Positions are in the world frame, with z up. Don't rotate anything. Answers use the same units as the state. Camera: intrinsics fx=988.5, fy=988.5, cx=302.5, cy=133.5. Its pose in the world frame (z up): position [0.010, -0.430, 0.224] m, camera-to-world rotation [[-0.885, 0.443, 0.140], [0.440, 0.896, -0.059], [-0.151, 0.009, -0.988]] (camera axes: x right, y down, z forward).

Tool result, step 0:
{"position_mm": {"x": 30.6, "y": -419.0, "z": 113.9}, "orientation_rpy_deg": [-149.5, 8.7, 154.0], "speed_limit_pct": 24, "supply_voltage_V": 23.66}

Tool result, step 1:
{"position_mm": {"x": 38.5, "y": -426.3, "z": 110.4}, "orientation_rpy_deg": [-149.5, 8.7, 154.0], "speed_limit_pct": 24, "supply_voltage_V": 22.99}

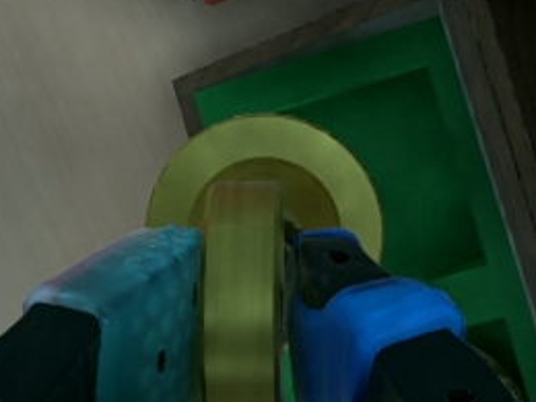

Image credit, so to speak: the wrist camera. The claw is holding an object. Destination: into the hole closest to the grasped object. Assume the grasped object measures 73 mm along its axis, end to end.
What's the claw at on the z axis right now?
110.4
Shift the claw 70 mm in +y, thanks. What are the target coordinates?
{"x": 38.5, "y": -356.3, "z": 110.4}
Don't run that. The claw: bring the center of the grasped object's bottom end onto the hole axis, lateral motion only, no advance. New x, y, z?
{"x": 26.0, "y": -424.4, "z": 110.4}
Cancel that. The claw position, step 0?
{"x": 30.6, "y": -419.0, "z": 113.9}
